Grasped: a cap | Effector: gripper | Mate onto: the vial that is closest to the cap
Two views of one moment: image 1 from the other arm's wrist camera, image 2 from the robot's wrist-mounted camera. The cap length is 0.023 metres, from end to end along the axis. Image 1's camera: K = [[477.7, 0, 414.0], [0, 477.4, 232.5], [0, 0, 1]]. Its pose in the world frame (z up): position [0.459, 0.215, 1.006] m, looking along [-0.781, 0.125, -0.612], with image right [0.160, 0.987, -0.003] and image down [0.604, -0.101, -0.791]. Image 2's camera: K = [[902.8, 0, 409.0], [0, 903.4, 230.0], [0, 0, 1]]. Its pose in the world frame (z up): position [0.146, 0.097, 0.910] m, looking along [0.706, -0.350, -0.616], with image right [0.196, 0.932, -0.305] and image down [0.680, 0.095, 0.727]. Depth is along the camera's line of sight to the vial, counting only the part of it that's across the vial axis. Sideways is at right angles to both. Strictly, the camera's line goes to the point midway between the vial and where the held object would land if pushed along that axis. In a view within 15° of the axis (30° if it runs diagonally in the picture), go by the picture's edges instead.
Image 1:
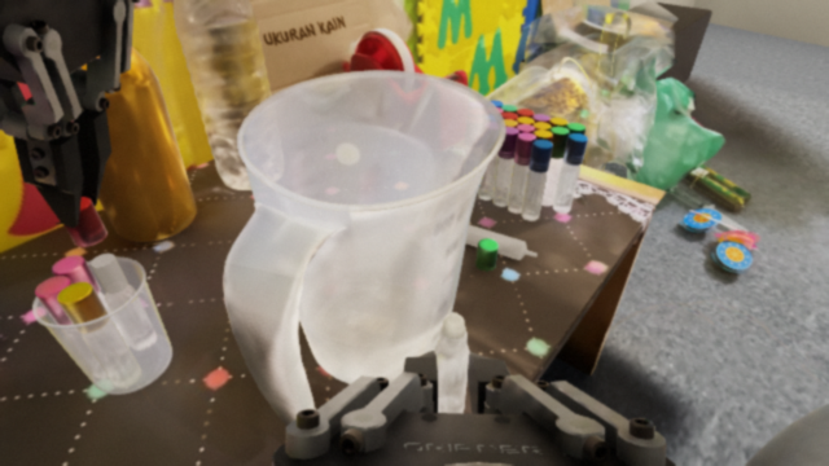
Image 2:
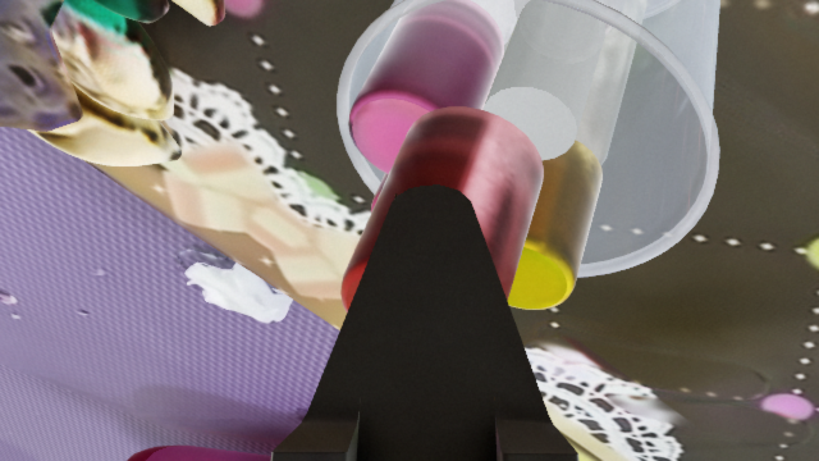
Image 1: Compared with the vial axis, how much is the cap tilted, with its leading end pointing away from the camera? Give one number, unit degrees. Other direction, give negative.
0

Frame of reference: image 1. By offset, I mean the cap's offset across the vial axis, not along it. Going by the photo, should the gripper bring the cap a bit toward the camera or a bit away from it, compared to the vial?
A bit toward the camera, 6.1 mm.

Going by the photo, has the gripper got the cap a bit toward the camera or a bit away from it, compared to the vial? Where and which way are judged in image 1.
A bit away from the camera, 6.1 mm.

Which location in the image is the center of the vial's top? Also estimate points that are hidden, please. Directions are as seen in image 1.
(102, 260)

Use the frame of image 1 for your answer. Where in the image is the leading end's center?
(91, 237)

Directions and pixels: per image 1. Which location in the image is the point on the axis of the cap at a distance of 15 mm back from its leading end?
(80, 216)

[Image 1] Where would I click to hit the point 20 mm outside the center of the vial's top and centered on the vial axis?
(88, 233)

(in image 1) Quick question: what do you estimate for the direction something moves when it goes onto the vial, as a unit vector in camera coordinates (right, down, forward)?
[0.00, 0.79, 0.61]

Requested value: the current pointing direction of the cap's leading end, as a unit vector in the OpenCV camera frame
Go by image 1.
[0.00, 0.79, 0.61]

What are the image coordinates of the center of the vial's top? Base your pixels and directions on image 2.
(528, 124)

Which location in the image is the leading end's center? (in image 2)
(473, 162)

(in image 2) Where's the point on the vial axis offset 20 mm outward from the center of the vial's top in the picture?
(489, 238)

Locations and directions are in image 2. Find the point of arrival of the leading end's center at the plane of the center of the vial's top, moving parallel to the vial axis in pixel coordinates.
(500, 91)

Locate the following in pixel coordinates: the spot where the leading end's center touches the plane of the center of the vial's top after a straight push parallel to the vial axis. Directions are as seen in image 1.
(100, 255)
